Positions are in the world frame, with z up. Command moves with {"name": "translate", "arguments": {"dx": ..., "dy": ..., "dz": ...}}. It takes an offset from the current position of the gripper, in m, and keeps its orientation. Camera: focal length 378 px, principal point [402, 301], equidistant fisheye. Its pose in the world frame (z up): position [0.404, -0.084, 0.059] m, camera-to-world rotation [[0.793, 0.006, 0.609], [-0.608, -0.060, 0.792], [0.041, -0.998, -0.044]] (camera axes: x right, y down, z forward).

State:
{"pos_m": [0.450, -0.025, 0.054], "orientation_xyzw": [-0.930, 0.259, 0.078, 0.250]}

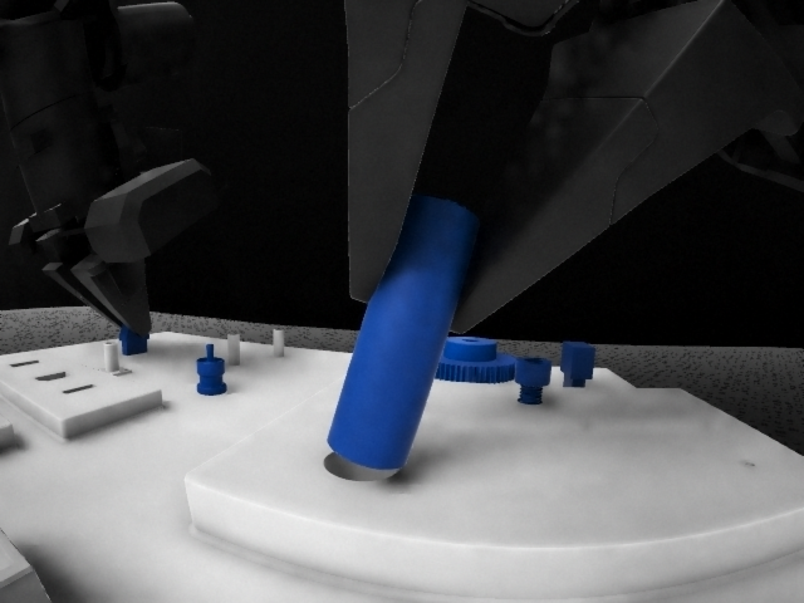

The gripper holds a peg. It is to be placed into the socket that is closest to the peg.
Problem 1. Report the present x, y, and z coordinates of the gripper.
[0.450, -0.025, 0.054]

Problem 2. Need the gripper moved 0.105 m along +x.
{"name": "translate", "arguments": {"dx": 0.105, "dy": 0.000, "dz": 0.000}}

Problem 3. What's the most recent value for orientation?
[-0.930, 0.259, 0.078, 0.250]

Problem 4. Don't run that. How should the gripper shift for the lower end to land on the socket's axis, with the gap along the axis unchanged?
{"name": "translate", "arguments": {"dx": 0.004, "dy": 0.007, "dz": 0.000}}
